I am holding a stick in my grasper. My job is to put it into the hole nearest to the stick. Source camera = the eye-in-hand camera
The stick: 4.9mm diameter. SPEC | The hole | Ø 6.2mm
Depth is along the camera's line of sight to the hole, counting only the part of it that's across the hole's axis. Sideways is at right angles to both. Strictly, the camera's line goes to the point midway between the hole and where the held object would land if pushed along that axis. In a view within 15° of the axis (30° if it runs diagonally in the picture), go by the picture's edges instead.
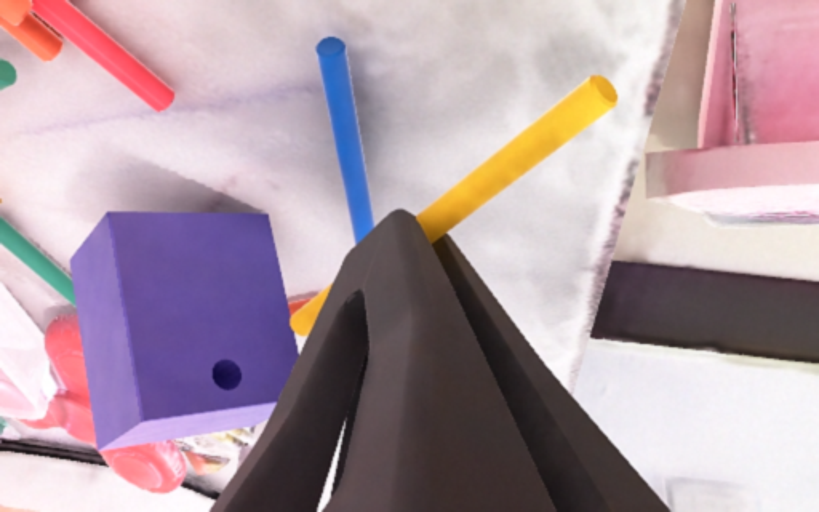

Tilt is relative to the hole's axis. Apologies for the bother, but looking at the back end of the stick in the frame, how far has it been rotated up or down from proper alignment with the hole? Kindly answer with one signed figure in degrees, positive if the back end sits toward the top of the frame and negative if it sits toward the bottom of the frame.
+3°
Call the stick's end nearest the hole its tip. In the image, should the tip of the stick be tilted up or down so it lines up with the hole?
up
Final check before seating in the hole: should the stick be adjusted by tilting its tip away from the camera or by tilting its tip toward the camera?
It should be adjusted by tilting its tip 4° away from the camera.
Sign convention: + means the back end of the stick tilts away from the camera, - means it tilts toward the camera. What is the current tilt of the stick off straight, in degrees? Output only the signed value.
+4
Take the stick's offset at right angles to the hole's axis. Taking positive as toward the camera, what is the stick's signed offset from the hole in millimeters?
-7.5 mm
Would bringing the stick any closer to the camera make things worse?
No
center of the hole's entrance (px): (226, 374)
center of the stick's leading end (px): (300, 325)
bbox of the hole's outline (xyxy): [212, 359, 241, 390]
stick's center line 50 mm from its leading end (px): (475, 189)
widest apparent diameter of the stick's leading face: 27 px
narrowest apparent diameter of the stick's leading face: 21 px
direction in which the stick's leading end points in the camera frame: [-0.59, 0.44, 0.68]
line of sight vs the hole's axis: 29°
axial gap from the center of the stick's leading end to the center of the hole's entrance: 18.6 mm
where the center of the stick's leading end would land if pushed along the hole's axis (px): (255, 354)
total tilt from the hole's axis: 5°
